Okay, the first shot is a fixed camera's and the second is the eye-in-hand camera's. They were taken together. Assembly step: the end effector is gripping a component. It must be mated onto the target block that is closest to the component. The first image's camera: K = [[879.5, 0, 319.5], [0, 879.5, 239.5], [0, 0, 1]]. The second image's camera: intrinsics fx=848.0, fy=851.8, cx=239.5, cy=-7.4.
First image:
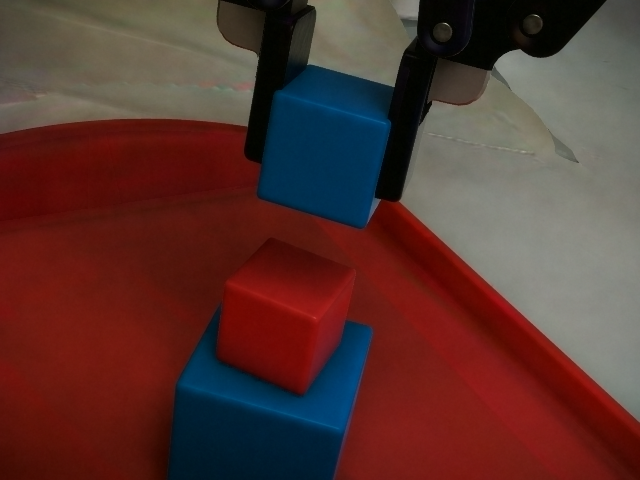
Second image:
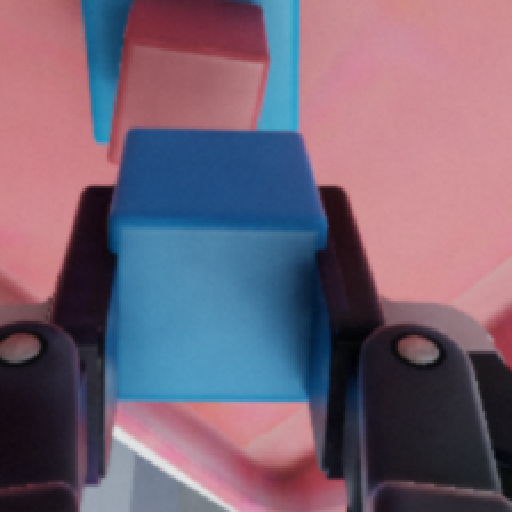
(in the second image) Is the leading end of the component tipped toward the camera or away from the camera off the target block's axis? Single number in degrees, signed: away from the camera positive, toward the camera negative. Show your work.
Leading end at (211, 206)
20 mm back along its center line: (213, 276)
If it were straight, that would be at (212, 287)
The difference has a component of 10.6 px toward the camera
At about 5.61 px/mm, that's 10.6 / 5.61 = 1.9 mm
Its rear end leans asin(1.9 / 20) = 5° that way, so its leading end points away from the camera
Final answer: 5
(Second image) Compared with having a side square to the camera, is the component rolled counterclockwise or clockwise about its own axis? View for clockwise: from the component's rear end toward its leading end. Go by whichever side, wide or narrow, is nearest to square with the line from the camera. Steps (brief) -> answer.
Across its leading end, its midline runs from (124, 204) to (298, 208)
Square to the camera, that would run from (124, 209) to (298, 203)
So it's rolled about 3° clockwise
Final answer: Clockwise
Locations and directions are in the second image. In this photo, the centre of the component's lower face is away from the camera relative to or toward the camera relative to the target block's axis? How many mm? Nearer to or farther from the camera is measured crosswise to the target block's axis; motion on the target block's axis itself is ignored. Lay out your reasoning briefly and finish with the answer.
The second image: leading end at (211, 206), target block at (187, 113)
The first image: leading end at (323, 194), target block at (292, 274)
Let g be the gap along the axis, d the offset away from the second image's camera, and s the offset to the right in the second image
s ≈ 4.8 mm
In the second image it looks 15.2 mm out along the axis: 0.48 g + 0.88 d - 0.03 s = 15.2
In the first image it looks 22.1 mm out along the axis: 0.81 g - 0.57 d - 0.12 s = 22.1
Solving: g = 29.1 mm, d = 1.6 mm
Final answer: 1.6 mm away
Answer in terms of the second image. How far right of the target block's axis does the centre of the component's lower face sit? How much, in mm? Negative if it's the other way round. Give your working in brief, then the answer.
Leading end at (211, 206), target block at (187, 113)
Gap along the axis ≈ 28.9 mm
Pushed straight on, it lands at (211, 120)
Its miss has a component of 24.1 px right
Scale that way ≈ 5.01 px/mm
Offset = 24.1 / 5.01 = 4.8 mm
Final answer: 4.8
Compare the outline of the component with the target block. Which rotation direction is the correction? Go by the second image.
Clockwise
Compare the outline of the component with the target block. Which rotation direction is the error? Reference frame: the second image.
Counterclockwise
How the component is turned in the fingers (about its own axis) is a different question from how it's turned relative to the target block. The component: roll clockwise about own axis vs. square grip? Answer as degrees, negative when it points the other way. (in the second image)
1
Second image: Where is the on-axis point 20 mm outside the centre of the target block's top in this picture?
(184, 169)
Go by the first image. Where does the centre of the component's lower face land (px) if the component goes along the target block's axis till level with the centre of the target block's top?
(307, 282)
